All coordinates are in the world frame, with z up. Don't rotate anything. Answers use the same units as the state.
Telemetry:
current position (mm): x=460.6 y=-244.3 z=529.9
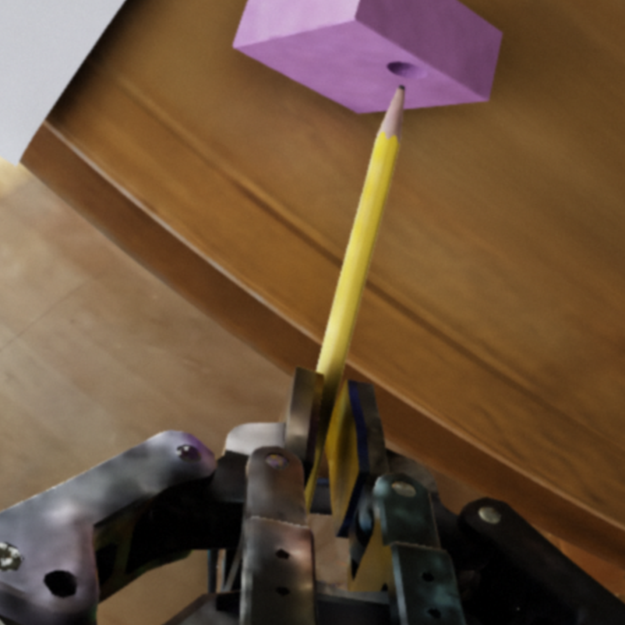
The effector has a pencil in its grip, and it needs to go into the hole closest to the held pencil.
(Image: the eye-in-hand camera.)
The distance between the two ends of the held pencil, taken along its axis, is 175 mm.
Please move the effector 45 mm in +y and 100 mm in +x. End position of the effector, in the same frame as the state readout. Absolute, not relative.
x=560.6 y=-199.3 z=529.9
